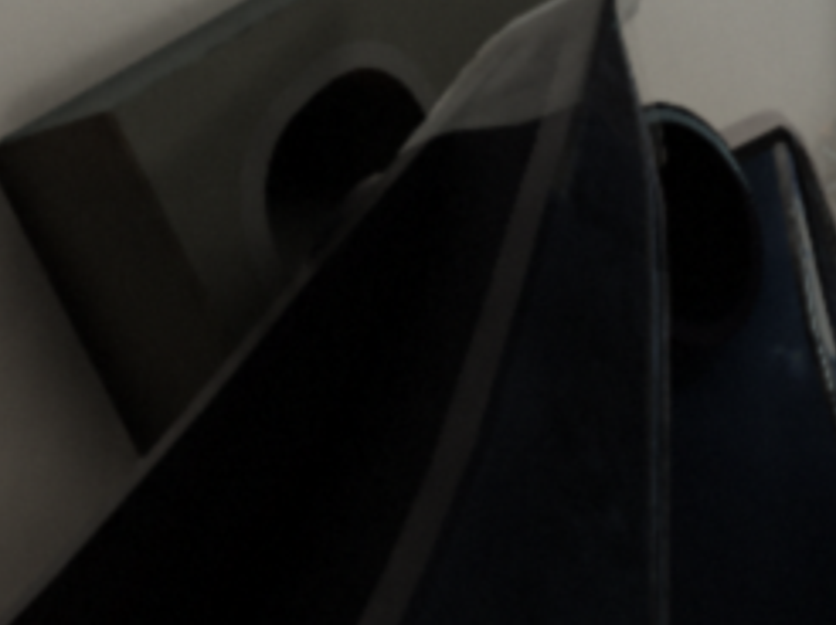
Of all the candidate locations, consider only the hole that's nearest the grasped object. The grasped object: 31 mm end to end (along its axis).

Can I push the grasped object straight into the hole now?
Not yet. Swing the grasped object's rear end 6 degrees down in the image and 4 degrees closer to the camera, pivoting on its leading end. Shift the grasped object 7.7 mm up in the image and 4.3 mm farther from the camera. Then slide it straight in.
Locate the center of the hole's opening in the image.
[365, 187]
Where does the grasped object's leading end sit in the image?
[382, 288]
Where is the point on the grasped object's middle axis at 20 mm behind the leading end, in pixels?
[566, 240]
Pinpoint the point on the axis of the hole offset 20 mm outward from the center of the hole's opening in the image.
[522, 160]
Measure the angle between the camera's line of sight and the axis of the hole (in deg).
35
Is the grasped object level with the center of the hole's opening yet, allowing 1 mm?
no
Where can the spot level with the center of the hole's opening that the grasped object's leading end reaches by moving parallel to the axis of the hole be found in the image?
[330, 292]
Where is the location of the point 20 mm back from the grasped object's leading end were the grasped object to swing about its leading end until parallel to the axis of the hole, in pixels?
[557, 273]
